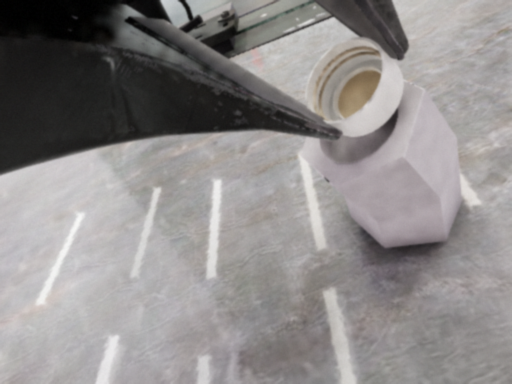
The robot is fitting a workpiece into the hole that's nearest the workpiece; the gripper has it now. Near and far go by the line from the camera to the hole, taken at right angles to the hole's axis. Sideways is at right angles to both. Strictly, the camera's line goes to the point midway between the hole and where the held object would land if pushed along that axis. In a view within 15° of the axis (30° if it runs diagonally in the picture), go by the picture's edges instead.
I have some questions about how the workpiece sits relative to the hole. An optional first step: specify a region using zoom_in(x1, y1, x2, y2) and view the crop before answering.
zoom_in(260, 0, 480, 220)
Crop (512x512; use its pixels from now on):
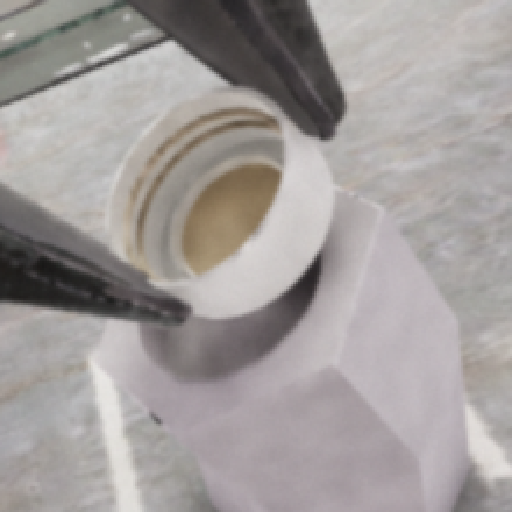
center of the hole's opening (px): (223, 290)
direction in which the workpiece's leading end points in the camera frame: [0.69, 0.23, 0.69]
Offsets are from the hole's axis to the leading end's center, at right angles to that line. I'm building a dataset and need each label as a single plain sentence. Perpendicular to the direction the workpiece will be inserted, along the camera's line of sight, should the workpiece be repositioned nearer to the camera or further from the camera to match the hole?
It should be repositioned nearer to the camera.
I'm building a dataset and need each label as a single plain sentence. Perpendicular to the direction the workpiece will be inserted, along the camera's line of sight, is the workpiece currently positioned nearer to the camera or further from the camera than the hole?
It is positioned further from the camera.
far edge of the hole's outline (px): (181, 240)
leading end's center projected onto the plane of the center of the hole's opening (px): (255, 243)
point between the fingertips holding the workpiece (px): (254, 229)
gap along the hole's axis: 0.4 cm
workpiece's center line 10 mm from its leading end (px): (206, 199)
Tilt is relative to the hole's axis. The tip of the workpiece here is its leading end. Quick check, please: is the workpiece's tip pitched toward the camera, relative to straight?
No
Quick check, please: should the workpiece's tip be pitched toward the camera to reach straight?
Yes
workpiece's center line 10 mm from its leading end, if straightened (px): (208, 188)
